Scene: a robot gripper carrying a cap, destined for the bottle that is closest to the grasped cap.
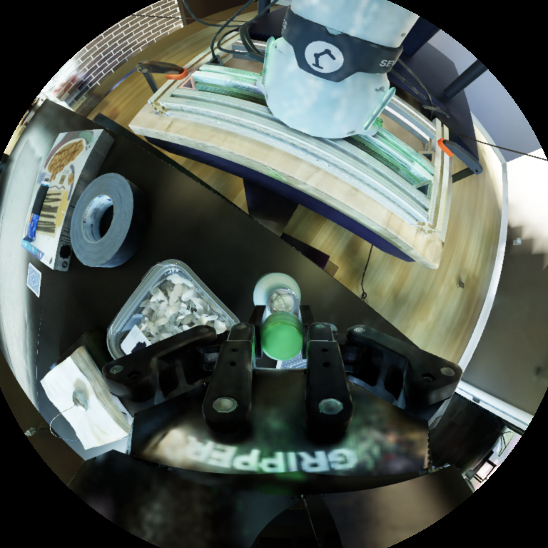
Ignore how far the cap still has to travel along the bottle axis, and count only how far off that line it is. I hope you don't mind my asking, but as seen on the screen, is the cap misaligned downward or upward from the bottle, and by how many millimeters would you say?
Downward, 12.4 mm
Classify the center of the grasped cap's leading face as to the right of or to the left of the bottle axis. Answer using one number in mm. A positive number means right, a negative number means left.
-3.4
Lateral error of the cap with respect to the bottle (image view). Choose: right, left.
Left
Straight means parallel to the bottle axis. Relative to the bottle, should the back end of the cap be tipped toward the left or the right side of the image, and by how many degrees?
Toward the right side, 7 degrees
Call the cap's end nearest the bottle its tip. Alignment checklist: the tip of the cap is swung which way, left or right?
right
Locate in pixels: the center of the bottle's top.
(286, 308)
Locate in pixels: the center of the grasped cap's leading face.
(282, 329)
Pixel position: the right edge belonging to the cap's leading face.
(302, 329)
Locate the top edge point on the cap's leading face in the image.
(282, 310)
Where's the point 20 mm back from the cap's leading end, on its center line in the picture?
(281, 342)
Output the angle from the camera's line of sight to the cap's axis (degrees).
20 deg
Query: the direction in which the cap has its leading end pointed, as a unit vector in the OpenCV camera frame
[0.05, -0.08, 1.00]
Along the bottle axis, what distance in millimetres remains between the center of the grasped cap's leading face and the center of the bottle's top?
Unclear when looking along the axis: about 3 to 17 mm. A look from the side would settle it.
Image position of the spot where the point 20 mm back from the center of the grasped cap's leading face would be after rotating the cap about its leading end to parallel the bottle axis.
(286, 339)
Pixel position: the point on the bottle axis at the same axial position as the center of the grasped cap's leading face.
(287, 310)
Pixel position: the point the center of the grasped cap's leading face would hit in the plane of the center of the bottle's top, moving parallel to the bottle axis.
(281, 326)
